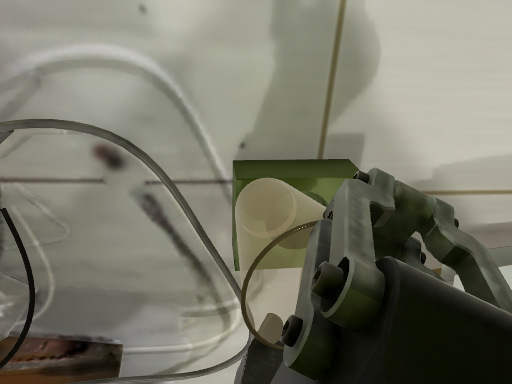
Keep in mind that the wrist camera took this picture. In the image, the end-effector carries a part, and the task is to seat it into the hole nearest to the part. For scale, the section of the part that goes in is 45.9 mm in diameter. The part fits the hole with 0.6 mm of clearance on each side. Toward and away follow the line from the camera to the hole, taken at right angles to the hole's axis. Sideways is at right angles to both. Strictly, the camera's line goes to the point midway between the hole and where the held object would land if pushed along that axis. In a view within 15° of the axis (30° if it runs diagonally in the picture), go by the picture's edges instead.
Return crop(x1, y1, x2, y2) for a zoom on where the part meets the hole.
crop(110, 30, 360, 280)
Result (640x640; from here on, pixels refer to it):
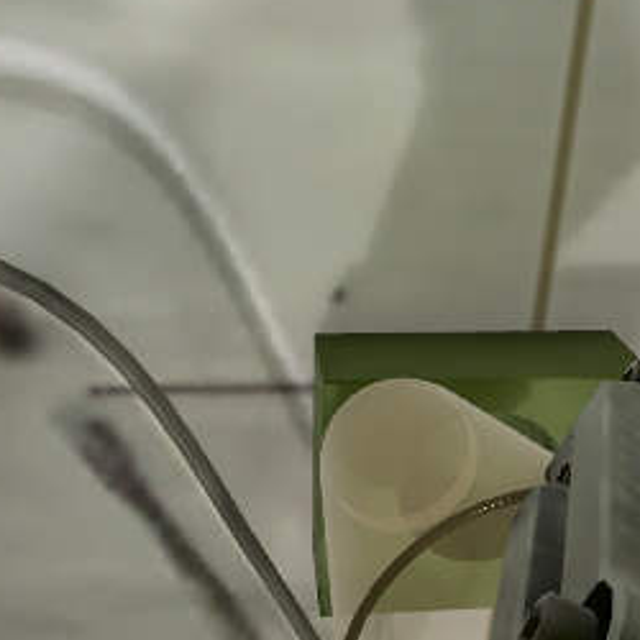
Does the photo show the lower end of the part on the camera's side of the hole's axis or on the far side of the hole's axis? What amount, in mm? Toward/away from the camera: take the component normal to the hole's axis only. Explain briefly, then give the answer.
Leading end at (396, 450), hole at (483, 490)
Gap along the axis ≈ 5.3 mm
Pushed straight in, it lands at (393, 440)
Its miss has a component of 78.4 px towards the camera
Scale that way ≈ 3.2 px/mm
Offset = 78.4 / 3.2 = 24.5 mm
Answer: 24.5 mm to the camera's side
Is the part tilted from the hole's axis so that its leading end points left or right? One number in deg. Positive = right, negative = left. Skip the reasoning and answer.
-7
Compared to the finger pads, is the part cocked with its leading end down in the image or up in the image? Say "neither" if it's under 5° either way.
neither
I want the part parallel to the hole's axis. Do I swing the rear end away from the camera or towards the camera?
away
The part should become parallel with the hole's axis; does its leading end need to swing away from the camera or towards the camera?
towards
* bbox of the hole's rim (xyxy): [399, 412, 567, 561]
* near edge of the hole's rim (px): (457, 419)
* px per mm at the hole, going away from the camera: 3.1
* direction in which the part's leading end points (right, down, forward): [-0.22, -0.35, 0.91]
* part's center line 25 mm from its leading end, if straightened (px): (412, 501)
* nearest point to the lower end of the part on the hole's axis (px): (488, 500)
